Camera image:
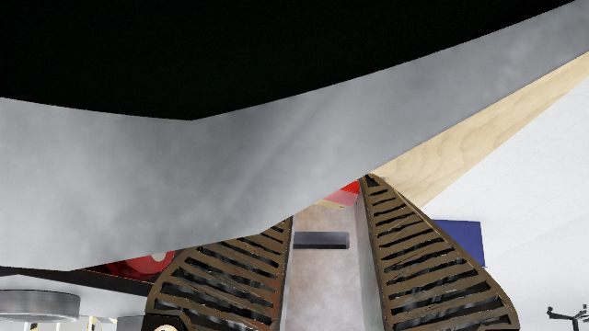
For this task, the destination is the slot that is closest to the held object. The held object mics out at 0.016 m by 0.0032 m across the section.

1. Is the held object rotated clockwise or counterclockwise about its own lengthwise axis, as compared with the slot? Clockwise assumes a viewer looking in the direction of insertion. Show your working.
Across its leading end, its midline runs from (303, 196) to (340, 206)
Matched to the slot, that would run from (302, 201) to (341, 201)
So it's rolled about 14° clockwise
Final answer: Clockwise
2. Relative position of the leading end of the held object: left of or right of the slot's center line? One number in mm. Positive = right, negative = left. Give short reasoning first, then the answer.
Leading end at (321, 201), slot at (318, 240)
Gap along the axis ≈ 9.7 mm
Pushed straight in, it lands at (321, 210)
Its miss has a component of 3.6 px right
Scale that way ≈ 3.46 px/mm
Offset = 3.6 / 3.46 = 1.0 mm
Final answer: 1.0
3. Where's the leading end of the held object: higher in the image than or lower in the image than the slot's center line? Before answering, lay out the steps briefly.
Leading end at (321, 201), slot at (318, 240)
Gap along the axis ≈ 9.7 mm
Pushed straight in, it lands at (321, 210)
Its miss has a component of 29.5 px up in the image
Scale that way ≈ 3.36 px/mm
Offset = 29.5 / 3.36 = 8.8 mm
Final answer: Higher
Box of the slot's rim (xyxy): [286, 231, 349, 249]
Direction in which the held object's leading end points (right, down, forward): [-0.01, 0.24, 0.97]
